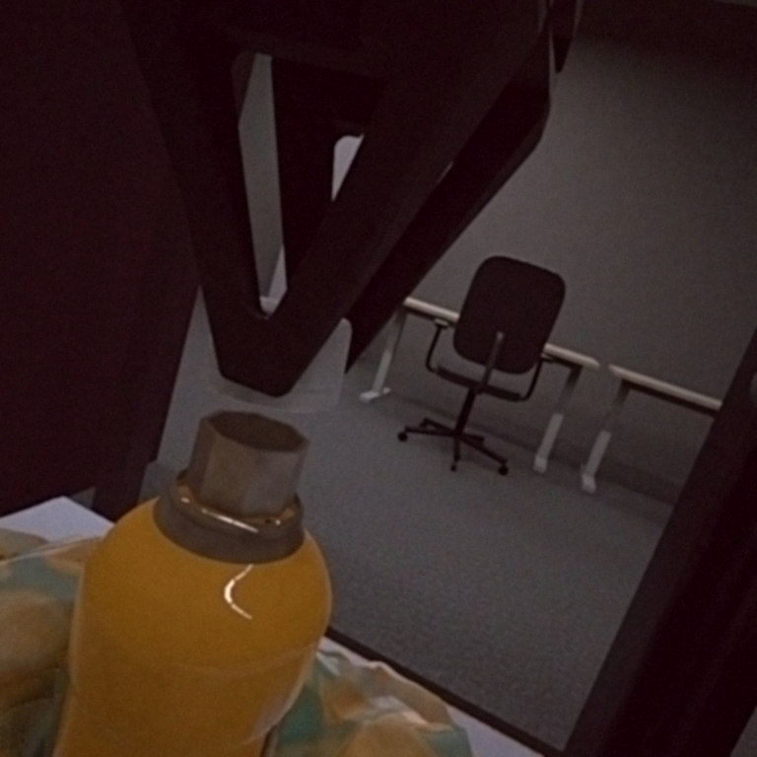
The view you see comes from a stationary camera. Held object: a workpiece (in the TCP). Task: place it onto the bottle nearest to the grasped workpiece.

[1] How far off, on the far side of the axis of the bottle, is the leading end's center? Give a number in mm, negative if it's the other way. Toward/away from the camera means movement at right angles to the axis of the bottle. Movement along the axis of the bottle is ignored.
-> -0.1

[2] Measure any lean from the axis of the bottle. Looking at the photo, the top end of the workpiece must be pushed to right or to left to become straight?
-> right

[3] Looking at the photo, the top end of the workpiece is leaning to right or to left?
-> left

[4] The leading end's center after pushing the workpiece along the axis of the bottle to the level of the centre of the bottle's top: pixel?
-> [259, 431]

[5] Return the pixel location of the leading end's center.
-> [271, 389]

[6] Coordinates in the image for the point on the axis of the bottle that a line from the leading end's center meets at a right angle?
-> [269, 388]

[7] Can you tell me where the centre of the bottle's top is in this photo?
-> [257, 430]

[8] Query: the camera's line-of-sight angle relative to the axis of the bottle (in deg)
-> 70.1

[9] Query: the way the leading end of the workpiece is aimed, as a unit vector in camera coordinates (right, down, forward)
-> [-0.23, 0.95, 0.20]

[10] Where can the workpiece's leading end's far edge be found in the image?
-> [275, 374]

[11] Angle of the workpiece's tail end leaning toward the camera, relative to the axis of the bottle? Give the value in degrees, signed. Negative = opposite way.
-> -0.6
